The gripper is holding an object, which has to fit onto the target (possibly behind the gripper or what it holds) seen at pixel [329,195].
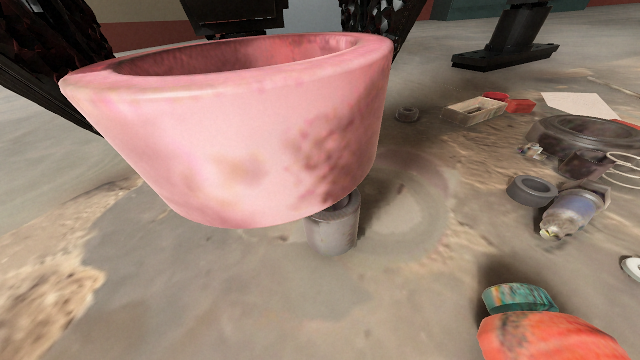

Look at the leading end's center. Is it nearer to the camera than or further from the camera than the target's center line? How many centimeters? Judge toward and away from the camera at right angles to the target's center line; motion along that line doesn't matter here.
further, 0.4 cm
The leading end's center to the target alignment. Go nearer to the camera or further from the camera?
nearer
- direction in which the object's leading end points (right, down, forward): [0.06, 0.74, 0.67]
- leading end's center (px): [274, 145]
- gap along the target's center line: 2.6 cm
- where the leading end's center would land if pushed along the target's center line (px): [288, 195]
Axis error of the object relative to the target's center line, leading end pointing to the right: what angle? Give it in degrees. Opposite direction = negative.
0
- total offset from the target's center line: 1.9 cm
